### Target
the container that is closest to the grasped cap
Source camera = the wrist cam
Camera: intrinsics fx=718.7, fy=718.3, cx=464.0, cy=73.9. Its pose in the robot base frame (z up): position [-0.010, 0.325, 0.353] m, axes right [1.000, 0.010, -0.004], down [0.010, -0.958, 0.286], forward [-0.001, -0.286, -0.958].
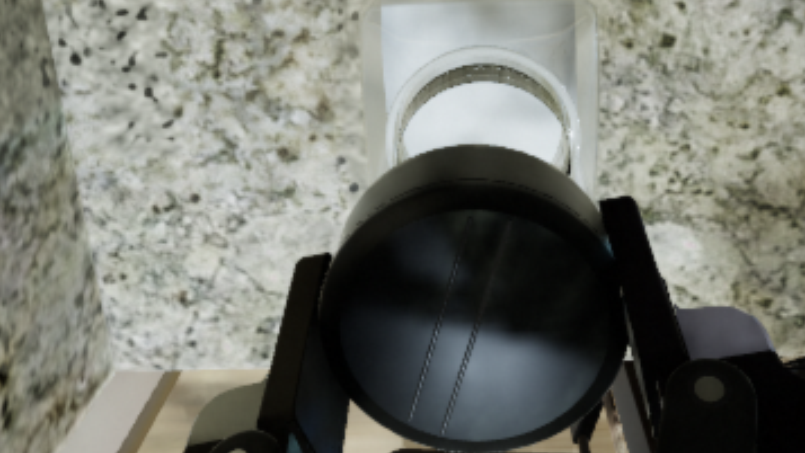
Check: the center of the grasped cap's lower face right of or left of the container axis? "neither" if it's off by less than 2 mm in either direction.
Left
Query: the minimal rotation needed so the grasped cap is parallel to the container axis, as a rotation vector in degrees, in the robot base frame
[0, 1, 0]
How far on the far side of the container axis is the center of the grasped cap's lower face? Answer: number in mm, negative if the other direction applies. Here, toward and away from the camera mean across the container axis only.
1.1
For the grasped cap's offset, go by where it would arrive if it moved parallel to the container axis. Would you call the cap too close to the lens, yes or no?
No
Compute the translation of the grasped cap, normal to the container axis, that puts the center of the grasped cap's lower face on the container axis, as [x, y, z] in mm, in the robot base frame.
[2.9, 1.2, 0.0]
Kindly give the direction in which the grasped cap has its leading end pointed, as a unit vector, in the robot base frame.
[0.02, 0.00, -1.00]
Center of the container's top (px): (484, 164)
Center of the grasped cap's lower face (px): (475, 269)
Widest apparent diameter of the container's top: 186 px
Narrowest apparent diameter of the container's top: 169 px
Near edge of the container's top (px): (481, 75)
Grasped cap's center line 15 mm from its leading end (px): (474, 315)
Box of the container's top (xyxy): [391, 76, 576, 246]
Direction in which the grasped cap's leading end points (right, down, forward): [0.02, -0.29, 0.96]
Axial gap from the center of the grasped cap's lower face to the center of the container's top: 48.8 mm
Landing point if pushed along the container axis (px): (473, 168)
